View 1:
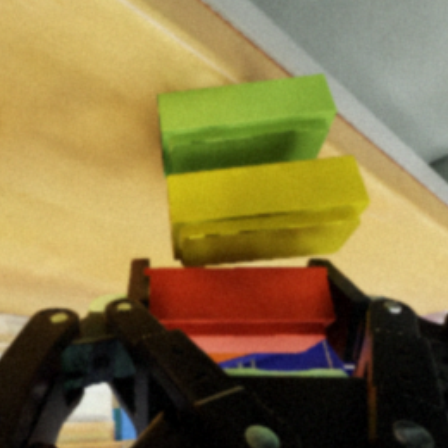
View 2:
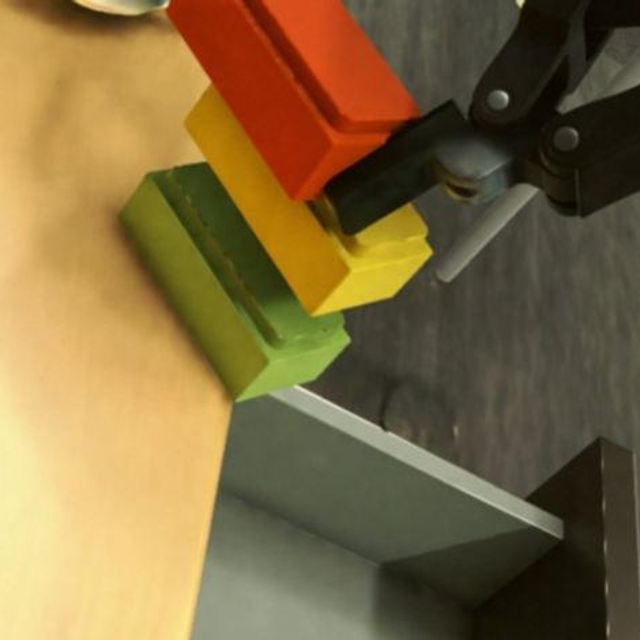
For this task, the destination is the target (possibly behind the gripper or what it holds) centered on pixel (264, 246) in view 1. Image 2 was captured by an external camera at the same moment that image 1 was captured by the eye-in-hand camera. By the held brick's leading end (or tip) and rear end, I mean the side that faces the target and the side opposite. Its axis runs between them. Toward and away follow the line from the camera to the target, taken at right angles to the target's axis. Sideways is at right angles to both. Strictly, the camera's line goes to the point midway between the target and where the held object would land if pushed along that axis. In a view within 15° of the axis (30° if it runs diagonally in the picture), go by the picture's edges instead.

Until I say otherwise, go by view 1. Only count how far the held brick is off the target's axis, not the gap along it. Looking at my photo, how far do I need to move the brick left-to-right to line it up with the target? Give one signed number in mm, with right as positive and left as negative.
+15.6 mm
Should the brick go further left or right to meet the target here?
right
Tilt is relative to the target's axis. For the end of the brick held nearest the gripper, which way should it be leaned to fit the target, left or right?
right
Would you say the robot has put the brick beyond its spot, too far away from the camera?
Yes
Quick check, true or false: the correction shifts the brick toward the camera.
True
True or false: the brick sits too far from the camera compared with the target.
True
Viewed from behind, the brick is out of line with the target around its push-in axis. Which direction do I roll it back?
Counterclockwise
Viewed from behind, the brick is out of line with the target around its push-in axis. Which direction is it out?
Clockwise
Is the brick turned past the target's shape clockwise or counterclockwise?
clockwise
